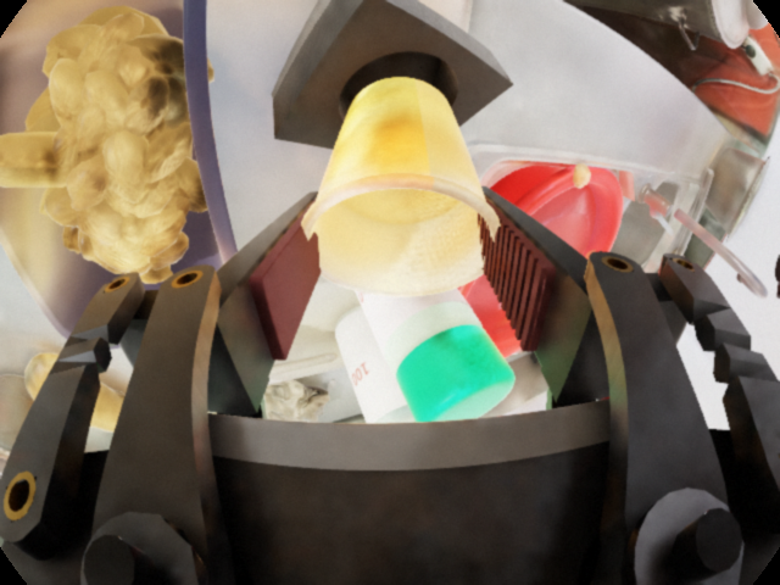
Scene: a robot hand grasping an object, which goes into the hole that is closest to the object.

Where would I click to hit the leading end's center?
(400, 120)
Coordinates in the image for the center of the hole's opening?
(400, 99)
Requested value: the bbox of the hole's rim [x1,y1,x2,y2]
[339, 51, 458, 138]
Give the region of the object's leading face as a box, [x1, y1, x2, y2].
[348, 75, 451, 157]
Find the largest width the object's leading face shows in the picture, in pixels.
103 px
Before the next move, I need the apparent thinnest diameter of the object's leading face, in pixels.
82 px
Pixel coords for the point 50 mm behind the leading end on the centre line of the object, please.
(400, 201)
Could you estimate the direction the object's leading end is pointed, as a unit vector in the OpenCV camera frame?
[0.02, -0.90, 0.44]
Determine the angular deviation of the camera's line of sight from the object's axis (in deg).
33°
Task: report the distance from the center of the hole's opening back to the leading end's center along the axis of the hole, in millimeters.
11 mm
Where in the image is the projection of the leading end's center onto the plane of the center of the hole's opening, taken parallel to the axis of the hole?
(394, 104)
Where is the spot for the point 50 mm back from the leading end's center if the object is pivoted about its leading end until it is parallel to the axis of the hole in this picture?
(432, 217)
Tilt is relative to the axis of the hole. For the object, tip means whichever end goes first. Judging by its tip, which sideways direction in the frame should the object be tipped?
Left
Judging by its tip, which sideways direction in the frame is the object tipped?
Right
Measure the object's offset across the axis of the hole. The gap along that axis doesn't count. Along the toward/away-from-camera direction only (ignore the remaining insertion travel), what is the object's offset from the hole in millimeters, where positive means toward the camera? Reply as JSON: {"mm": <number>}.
{"mm": -2}
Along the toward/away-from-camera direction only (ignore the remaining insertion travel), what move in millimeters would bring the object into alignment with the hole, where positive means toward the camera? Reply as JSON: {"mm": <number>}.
{"mm": 2}
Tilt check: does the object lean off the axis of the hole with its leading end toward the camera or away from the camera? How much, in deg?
away, 17°
